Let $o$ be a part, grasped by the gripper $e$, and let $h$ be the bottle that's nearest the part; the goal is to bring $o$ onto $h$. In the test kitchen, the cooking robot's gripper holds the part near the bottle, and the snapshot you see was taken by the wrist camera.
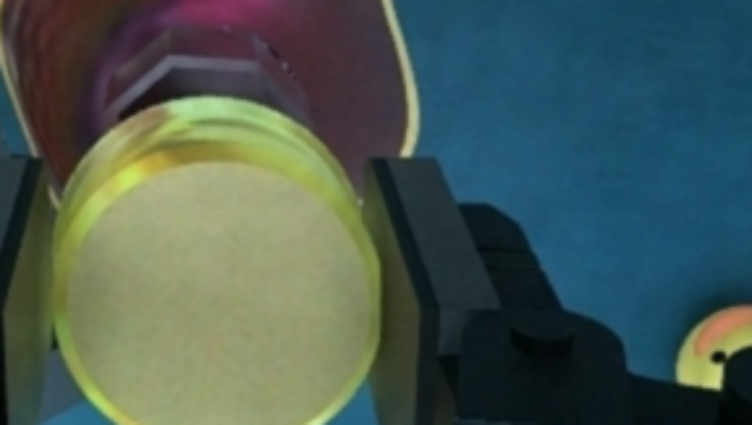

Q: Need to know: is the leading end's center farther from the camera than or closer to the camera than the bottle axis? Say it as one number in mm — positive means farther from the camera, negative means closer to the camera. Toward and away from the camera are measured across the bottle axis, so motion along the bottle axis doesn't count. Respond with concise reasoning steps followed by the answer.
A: Leading end at (209, 246), bottle at (205, 160)
Gap along the axis ≈ 24.8 mm
Pushed straight on, it lands at (206, 179)
Its miss has a component of 19.1 px farther from the camera
Scale that way ≈ 7.87 px/mm
Offset = 19.1 / 7.87 = 2.4 mm
So: +2.4
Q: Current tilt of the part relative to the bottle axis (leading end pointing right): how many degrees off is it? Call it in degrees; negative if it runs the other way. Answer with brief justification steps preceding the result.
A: Leading end at (209, 246)
20 mm back along its center line: (213, 298)
If it were straight, that would be at (211, 315)
The difference has a component of 1.8 px right
At about 10.52 px/mm, that's 1.8 / 10.52 = 0.2 mm
Its tail end leans asin(0.2 / 20) = 1° that way, so its leading end points left
So: -1
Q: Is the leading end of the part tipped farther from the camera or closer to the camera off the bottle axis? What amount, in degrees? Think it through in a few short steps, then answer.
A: If it were straight, the part would be seen about 19° from end-on
It's seen about 14° from end-on
Its tail end leans 19 - 14 = 5° closer to the camera, so its leading end points farther from the camera
So: farther, 5°
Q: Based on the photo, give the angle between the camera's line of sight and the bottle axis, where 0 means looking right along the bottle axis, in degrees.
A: 16°
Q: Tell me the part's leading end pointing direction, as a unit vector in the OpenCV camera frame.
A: [-0.03, -0.15, 0.99]
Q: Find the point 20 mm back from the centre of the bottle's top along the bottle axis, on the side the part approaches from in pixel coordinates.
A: (207, 211)
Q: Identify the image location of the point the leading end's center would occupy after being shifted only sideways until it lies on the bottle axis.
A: (208, 224)
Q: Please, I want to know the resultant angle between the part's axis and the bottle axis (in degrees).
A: 5°
